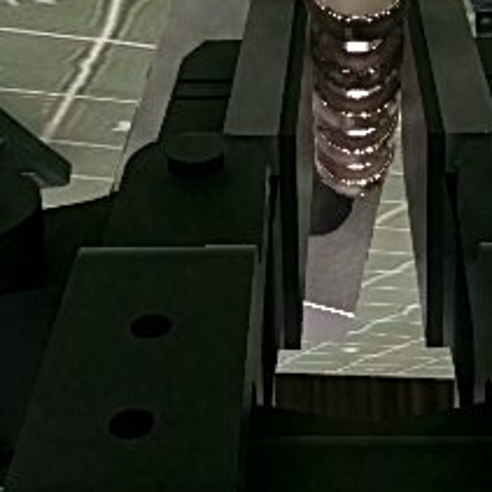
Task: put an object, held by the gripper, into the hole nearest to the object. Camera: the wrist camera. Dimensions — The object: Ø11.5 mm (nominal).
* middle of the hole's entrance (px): (313, 195)
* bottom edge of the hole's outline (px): (313, 236)

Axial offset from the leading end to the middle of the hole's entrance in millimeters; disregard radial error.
Can't tell exactly when looking along the axis: roughly 0 to 11 mm. A side view would help.
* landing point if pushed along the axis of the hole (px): (354, 174)

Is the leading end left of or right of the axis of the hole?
right

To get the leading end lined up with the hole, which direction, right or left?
left

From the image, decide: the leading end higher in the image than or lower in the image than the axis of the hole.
higher

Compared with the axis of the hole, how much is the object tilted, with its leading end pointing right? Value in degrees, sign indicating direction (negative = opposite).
3

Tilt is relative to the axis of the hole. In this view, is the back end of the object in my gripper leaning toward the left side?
Yes
